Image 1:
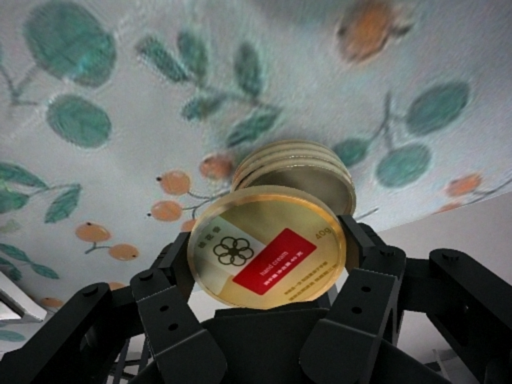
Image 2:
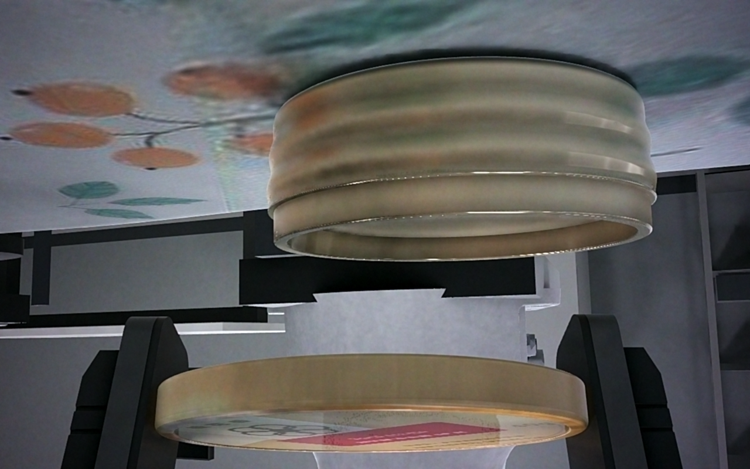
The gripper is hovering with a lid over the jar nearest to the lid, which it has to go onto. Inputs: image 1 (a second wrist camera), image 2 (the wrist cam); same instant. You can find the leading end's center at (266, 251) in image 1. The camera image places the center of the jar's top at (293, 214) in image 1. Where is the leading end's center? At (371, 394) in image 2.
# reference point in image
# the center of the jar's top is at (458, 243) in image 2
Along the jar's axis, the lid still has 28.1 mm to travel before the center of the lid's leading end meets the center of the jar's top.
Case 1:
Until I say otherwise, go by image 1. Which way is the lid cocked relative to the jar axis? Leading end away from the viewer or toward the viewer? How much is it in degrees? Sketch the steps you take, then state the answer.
If it were straight, the lid would be seen about 55° from end-on
It's seen about 43° from end-on
Its tail end leans 55 - 43 = 12° toward the viewer, so its leading end points away from the viewer
Answer: 12° away
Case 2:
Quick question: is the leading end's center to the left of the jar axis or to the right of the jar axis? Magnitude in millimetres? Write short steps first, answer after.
Leading end at (266, 251), jar at (293, 214)
Gap along the axis ≈ 28.1 mm
Pushed straight on, it lands at (262, 209)
Its miss has a component of 30.2 px to the left
Scale that way ≈ 1.76 px/mm
Offset = 30.2 / 1.76 = 17.2 mm
Answer: 17.2 mm left
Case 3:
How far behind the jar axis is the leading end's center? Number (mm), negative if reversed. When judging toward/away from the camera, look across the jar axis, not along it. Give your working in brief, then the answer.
Image 1: leading end at (266, 251), jar at (293, 214)
Image 2: leading end at (371, 394), jar at (458, 243)
Let g be the gap along the axis, d the offset away from image 1's camera, and s the offset to the right in image 1
s ≈ -17.1 mm
In image 1 it looks 15.1 mm out along the axis: 0.76 g + 0.65 d + 0.04 s = 15.1
In image 2 it looks 26.8 mm out along the axis: 0.99 g + 0.12 d + 0.01 s = 26.8
Solving: g = 28.3 mm, d = -8.8 mm
Answer: -8.8
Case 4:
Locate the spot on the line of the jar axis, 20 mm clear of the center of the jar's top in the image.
(299, 242)
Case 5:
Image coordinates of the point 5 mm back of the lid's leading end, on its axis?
(267, 258)
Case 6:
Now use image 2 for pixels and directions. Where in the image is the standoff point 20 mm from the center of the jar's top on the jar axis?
(461, 346)
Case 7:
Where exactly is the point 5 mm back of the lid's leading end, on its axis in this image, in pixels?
(371, 422)
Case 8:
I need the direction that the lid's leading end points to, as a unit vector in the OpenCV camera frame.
[-0.01, -0.94, 0.35]
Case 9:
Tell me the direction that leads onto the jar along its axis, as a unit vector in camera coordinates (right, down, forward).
[-0.02, -0.99, 0.13]
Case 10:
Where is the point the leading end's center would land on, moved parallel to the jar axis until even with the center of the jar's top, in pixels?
(368, 240)
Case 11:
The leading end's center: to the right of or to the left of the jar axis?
left
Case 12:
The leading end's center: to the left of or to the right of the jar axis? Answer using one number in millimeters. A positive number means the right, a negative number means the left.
-17.0
